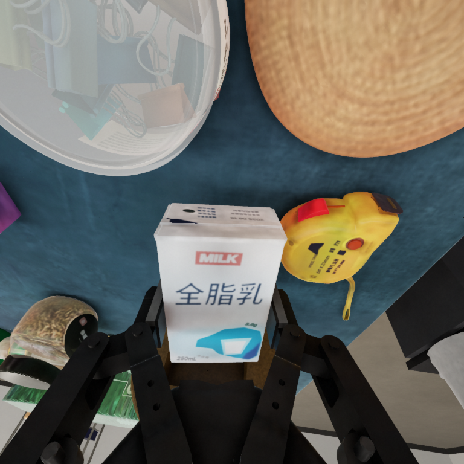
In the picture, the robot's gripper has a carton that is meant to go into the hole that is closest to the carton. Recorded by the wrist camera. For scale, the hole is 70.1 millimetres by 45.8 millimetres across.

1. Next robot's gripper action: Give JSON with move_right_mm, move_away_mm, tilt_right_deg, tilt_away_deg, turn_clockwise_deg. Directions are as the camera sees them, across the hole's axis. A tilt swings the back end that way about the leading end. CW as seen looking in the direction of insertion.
{"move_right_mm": -7.0, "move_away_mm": -4.4, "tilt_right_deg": -1, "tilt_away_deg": -11, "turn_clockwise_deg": 7}
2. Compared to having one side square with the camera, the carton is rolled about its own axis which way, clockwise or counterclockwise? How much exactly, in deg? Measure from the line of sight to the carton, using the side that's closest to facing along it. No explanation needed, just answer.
2° counterclockwise
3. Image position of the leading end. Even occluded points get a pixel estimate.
x=215, y=337
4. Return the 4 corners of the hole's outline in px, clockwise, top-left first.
x=175, y=328, x=248, y=337, x=245, y=396, x=158, y=383
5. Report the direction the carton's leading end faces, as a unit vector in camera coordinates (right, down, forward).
[-0.07, 0.85, 0.52]
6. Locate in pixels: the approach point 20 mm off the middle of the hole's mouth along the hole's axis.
x=206, y=349
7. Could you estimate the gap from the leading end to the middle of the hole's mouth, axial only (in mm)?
31.5
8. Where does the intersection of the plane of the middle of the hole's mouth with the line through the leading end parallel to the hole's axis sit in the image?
x=215, y=353
